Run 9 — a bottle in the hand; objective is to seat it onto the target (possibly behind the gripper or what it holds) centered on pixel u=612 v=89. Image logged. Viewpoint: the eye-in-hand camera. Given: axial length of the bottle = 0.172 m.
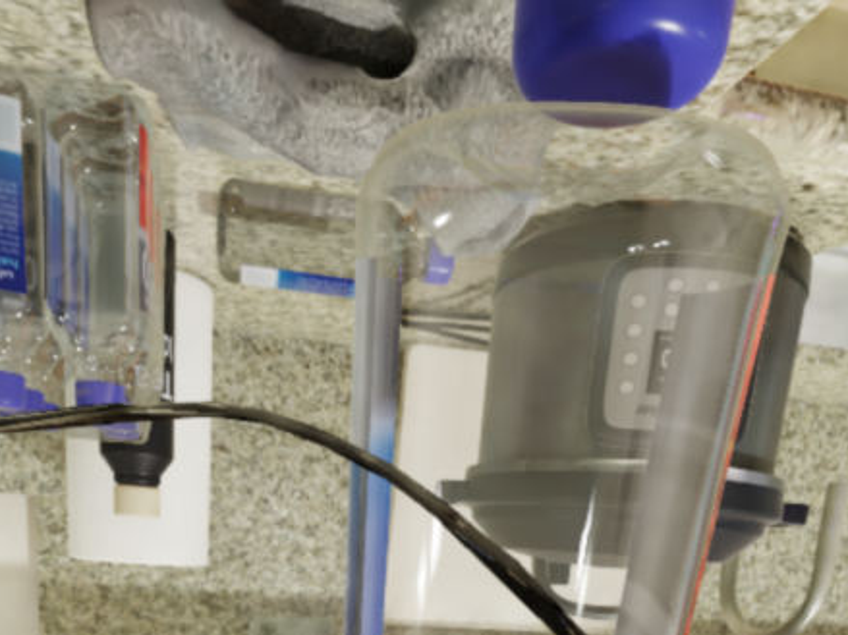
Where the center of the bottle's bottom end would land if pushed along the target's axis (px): [573, 92]

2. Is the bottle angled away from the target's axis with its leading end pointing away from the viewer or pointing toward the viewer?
Toward
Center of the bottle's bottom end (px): [568, 141]
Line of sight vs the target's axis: 64.5°
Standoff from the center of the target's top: 6.4 mm
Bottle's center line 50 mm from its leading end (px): [523, 482]

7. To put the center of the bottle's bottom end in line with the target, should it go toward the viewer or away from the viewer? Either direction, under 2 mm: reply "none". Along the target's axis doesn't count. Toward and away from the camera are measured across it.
none

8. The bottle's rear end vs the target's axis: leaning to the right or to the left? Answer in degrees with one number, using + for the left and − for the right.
+1.5

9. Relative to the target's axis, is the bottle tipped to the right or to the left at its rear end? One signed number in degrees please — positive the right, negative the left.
-1.5

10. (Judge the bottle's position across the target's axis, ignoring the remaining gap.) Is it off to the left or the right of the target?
left
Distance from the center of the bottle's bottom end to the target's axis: 5.7 mm
